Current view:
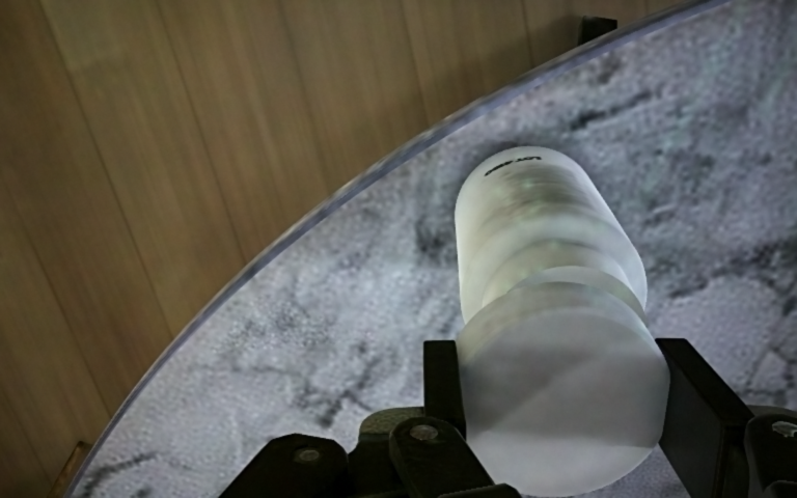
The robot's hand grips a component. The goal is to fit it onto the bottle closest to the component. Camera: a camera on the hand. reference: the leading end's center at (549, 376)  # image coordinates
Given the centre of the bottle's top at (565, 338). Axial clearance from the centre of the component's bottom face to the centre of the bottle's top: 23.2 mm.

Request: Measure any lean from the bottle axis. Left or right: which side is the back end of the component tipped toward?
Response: Right
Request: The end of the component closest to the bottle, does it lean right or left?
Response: It leans left.
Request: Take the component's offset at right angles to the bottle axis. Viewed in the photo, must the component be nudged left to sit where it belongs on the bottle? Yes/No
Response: No
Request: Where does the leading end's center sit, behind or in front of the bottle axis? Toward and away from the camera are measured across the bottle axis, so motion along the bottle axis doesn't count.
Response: In front
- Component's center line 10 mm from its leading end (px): (559, 400)
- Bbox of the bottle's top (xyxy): [485, 266, 648, 406]
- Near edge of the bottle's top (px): (545, 268)
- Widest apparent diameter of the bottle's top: 163 px
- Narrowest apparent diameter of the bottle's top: 138 px
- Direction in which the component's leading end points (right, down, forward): [0.00, -0.36, 0.93]
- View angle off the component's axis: 32.7°
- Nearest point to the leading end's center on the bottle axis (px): (582, 390)
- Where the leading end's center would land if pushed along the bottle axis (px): (536, 326)
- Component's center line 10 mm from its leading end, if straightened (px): (556, 402)
